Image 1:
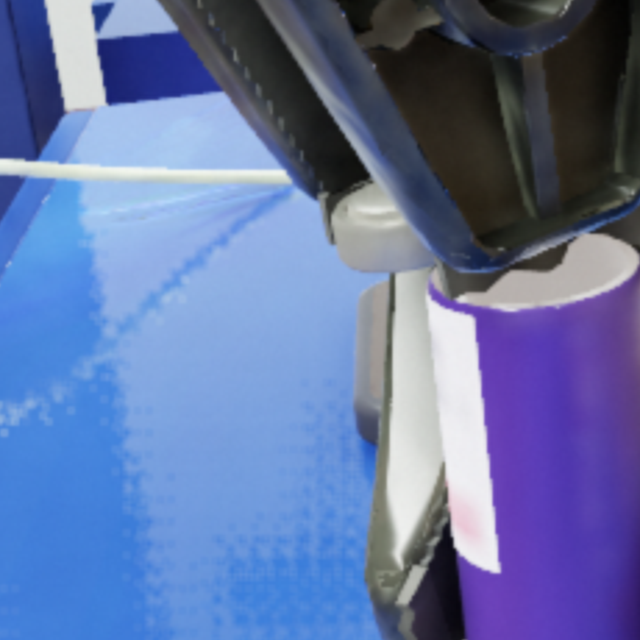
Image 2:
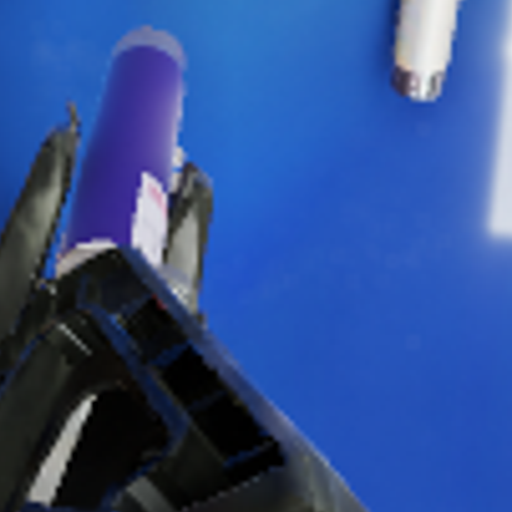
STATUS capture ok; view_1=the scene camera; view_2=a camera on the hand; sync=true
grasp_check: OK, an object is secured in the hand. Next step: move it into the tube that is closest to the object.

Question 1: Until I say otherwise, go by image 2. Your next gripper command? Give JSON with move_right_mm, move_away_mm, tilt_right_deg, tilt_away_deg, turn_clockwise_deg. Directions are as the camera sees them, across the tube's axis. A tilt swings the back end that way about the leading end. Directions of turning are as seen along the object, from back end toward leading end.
{"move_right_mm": -6.8, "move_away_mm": 1.5, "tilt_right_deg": -4, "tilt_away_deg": 0, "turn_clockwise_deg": 0}
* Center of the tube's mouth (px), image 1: (535, 269)
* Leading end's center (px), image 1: (412, 246)
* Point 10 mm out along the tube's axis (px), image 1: (517, 106)
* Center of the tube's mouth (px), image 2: (104, 281)
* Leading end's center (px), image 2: (159, 291)
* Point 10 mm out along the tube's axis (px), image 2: (96, 332)
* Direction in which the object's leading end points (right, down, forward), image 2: [-0.02, -0.39, 0.92]
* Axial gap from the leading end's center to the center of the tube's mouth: 2 mm
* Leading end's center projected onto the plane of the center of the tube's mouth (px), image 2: (160, 280)
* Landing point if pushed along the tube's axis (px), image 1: (417, 283)
